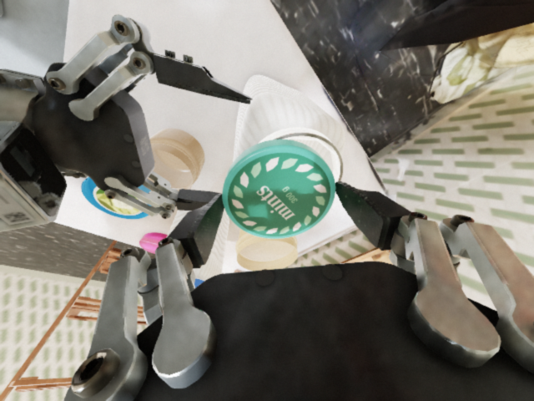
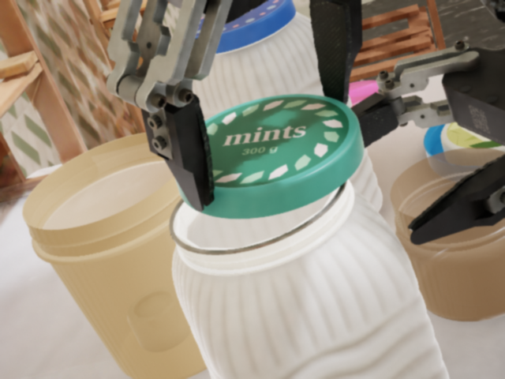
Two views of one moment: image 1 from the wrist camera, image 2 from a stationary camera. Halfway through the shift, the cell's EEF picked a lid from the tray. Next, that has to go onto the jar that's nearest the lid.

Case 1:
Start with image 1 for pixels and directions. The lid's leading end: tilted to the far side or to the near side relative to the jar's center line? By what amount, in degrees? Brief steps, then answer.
If it were straight, the lid would be seen about 41° from end-on
It's seen about 34° from end-on
Its back end leans 41 - 34 = 7° to the near side, so its leading end points to the far side
Answer: 7 degrees to the far side
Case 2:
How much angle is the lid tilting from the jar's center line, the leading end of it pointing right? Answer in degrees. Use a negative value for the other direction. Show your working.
Leading end at x=277, y=193
10 mm back along its center line: x=278, y=200
If it were straight, that would be at x=279, y=201
The difference has a component of 0.1 px left
At about 1.26 px/mm, that's 0.1 / 1.26 = 0.1 mm
Its back end leans asin(0.1 / 10) = 1° that way, so its leading end points right
Answer: 1
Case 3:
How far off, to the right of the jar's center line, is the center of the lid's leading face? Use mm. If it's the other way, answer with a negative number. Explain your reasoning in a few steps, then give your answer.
Leading end at x=277, y=193, jar at x=293, y=183
Gap along the axis ≈ 8.5 mm
Pushed straight on, it lands at x=276, y=187
Its miss has a component of 17.3 px left
Scale that way ≈ 1.15 px/mm
Offset = 17.3 / 1.15 = 15.0 mm
Answer: -15.0
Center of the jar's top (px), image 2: x=256, y=195
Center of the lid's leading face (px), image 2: x=269, y=162
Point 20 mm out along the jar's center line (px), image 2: x=242, y=158
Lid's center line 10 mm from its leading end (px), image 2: x=264, y=144
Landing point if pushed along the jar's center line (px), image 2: x=275, y=177
